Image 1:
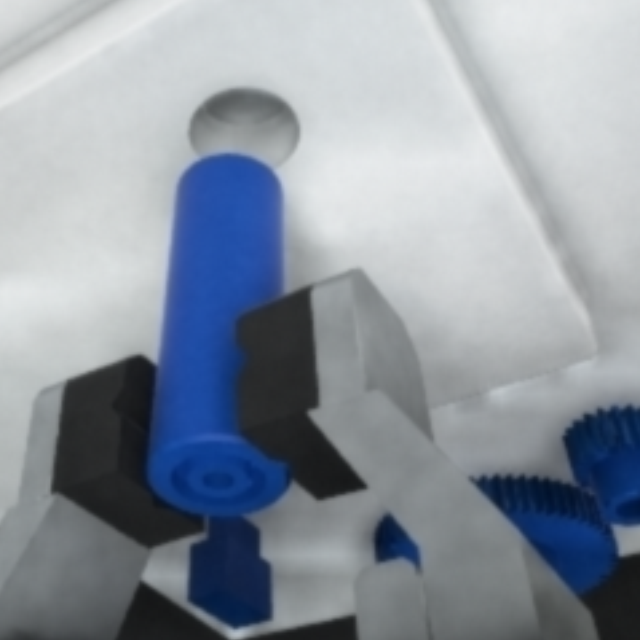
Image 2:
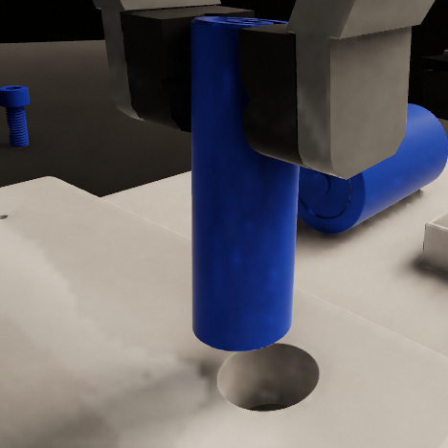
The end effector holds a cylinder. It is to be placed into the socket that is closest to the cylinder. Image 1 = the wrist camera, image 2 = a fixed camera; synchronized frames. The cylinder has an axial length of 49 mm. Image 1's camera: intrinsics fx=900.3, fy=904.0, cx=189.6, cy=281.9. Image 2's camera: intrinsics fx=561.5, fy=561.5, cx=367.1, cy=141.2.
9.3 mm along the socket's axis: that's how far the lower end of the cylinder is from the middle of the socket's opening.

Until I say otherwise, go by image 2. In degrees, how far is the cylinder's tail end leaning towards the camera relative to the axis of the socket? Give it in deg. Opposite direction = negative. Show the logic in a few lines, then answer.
If it were straight, the cylinder would be seen about 56° from end-on
It's seen about 57° from end-on
Its tail end leans 57 - 56 = 1° further from the camera, so its leading end points nearer to the camera
So: -1
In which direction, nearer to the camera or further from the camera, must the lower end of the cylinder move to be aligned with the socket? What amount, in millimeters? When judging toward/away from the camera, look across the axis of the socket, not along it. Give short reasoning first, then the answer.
Image 2: leading end at (242, 323), socket at (269, 373)
Image 1: leading end at (229, 195), socket at (244, 135)
Let g be the gap along the axis, d the offset away from image 2's camera, and s the offset to the right in image 2
s ≈ -4.3 mm
In image 2 it looks 7.9 mm out along the axis: 0.78 g + 0.63 d + 0.02 s = 7.9
In image 1 it looks -2.2 mm across the axis (right is positive): -0.97 d + 0.23 s = -2.2
Solving: g = 9.2 mm, d = 1.2 mm
So: 1.2 mm nearer
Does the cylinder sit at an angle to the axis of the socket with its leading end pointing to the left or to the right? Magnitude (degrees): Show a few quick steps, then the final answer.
Leading end at (242, 323)
30 mm back along its center line: (246, 150)
If it were straight, that would be at (241, 151)
The difference has a component of 4.8 px to the right
At about 6.76 px/mm, that's 4.8 / 6.76 = 0.7 mm
Its tail end leans asin(0.7 / 30) = 1° that way, so its leading end points to the left
So: 1° left
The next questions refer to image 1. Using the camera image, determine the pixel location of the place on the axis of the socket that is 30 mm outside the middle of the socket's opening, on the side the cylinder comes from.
(243, 277)
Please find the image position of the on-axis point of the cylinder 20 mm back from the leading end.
(225, 291)
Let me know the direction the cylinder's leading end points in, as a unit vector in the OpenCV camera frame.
[0.06, -0.71, 0.70]
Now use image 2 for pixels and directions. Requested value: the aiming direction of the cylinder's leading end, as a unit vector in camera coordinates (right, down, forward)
[-0.08, 0.96, 0.26]
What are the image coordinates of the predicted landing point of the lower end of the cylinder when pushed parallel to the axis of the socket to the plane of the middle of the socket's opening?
(243, 370)
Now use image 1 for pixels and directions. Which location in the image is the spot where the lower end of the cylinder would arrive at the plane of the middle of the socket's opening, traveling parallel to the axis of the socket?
(230, 155)
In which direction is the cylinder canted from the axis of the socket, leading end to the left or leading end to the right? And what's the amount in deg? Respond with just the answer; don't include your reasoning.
1° right
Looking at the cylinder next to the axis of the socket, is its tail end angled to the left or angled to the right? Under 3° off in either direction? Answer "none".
none
